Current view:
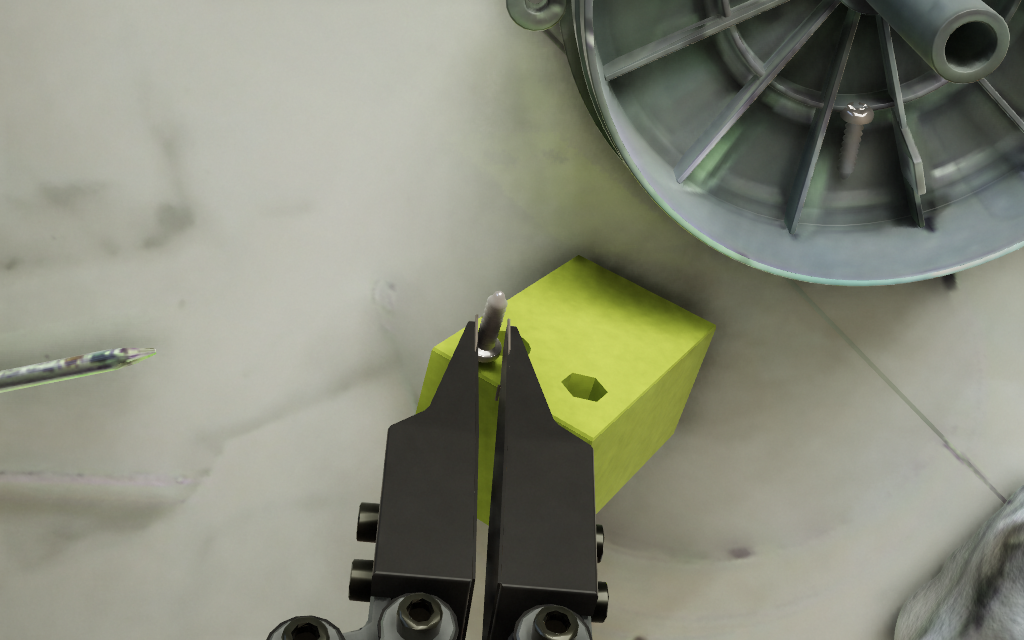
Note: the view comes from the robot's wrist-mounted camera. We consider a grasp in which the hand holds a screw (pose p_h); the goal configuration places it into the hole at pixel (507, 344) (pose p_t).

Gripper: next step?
Tilt the screw's back end 14° to the far side, pivoting on its leading end. Shift the screw 0.38 cm right and 0.78 cm to the far side. Then push it straight in.
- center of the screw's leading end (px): [482, 352]
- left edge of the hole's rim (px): [484, 337]
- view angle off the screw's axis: 43°
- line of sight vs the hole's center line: 58°
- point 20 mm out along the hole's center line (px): [536, 247]
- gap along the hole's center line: 0.18 cm
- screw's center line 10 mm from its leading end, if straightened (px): [496, 304]
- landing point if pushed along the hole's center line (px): [479, 361]
